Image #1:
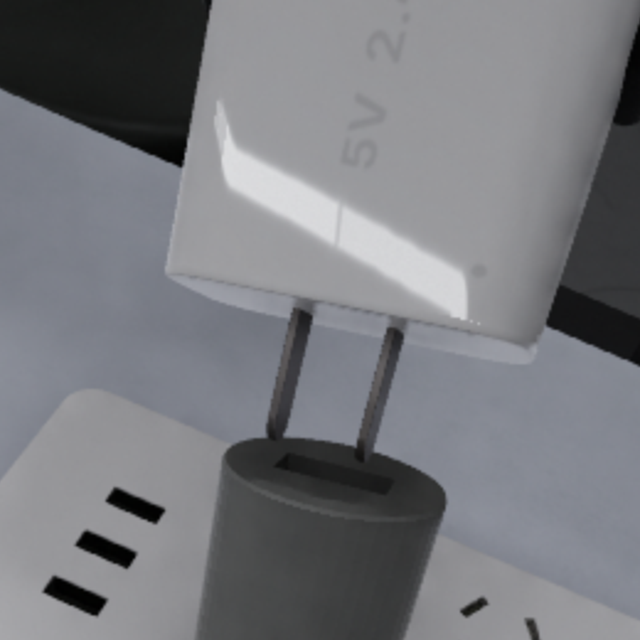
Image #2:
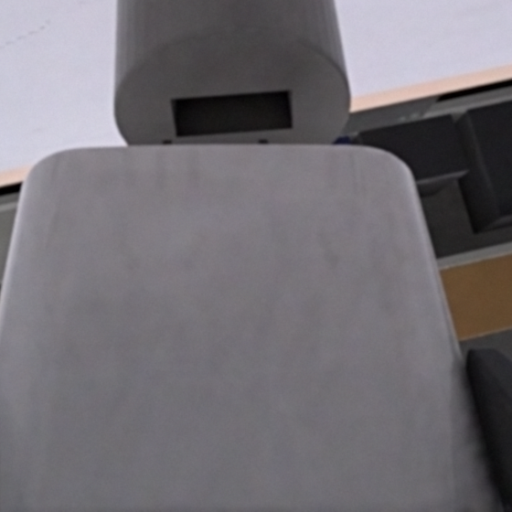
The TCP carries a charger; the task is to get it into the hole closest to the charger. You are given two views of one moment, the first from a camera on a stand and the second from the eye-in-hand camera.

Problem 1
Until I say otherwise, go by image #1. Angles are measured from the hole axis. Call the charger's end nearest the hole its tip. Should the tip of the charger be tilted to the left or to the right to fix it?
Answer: The tip should be tilted to the right.
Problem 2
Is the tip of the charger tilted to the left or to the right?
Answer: The tip is tilted to the left.
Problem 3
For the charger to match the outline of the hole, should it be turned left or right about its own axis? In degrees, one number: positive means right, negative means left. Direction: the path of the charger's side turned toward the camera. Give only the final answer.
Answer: 4.6
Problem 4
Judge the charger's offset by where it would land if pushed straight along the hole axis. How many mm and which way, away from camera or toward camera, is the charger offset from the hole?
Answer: 2.6 mm toward the camera.
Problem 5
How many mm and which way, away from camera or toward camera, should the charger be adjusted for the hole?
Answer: 2.6 mm away from the camera.
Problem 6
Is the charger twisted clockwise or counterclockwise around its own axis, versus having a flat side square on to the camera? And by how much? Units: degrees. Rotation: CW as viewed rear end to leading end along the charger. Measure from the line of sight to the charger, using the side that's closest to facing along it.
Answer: 14.5 degrees clockwise
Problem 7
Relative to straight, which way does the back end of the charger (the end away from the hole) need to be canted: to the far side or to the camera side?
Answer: Camera side
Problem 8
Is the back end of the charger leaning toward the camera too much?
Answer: No
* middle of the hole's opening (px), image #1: [335, 473]
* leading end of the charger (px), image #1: [316, 451]
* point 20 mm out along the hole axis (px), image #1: [370, 322]
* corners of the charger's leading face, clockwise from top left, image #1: [263, 438], [274, 440], [369, 463], [361, 462]
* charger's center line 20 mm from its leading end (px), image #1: [355, 293]
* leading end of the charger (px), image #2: [214, 148]
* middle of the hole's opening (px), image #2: [232, 114]
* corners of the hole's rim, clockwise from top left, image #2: [169, 98], [292, 89], [292, 129], [175, 137]
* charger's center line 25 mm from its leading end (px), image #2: [218, 279]
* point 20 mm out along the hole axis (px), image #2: [241, 236]
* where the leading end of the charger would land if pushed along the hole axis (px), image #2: [213, 129]
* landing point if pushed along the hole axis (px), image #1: [311, 474]
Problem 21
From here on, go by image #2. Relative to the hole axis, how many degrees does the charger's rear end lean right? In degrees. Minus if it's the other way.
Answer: -0.7
